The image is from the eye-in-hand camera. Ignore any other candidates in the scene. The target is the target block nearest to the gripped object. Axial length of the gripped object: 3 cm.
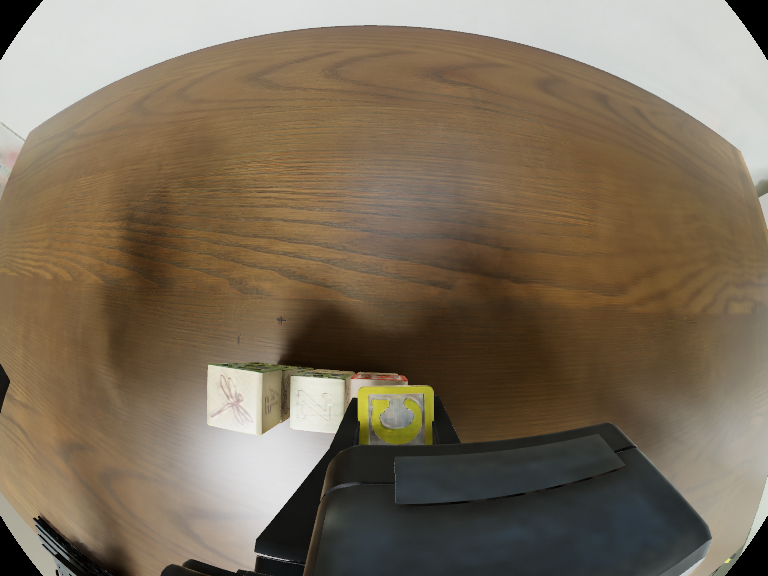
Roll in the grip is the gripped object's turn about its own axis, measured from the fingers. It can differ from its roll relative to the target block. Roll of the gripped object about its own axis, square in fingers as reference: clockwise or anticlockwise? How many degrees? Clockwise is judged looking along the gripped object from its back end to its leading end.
anticlockwise, 1°
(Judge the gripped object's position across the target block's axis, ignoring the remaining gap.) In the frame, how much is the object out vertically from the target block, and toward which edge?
2 mm, toward the bottom edge
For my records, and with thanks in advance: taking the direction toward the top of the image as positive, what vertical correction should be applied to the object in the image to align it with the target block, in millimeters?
+2 mm
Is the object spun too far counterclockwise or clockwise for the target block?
Counterclockwise
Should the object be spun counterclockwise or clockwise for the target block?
Clockwise
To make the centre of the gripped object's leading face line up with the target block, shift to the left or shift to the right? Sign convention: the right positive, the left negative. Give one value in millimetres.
-8
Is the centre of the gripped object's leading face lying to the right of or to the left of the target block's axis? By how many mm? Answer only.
right, 8 mm
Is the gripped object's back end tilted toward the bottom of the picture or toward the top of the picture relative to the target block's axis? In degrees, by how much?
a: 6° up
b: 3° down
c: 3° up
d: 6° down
a
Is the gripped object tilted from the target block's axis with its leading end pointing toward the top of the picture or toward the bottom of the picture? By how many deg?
down, 6°
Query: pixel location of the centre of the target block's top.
[378, 407]
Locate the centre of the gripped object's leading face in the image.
[393, 415]
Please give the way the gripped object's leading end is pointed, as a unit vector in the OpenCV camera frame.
[-0.01, 0.30, 0.95]
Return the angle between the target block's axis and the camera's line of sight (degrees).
11°
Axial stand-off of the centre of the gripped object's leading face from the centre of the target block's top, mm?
Unclear when looking along the axis: probably 0 to 16 mm. A side view would settle it.
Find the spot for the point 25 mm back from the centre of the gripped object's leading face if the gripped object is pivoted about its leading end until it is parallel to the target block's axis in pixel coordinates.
[395, 428]
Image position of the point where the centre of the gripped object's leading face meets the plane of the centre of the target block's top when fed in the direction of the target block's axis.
[392, 411]
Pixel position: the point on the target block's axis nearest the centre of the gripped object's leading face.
[377, 411]
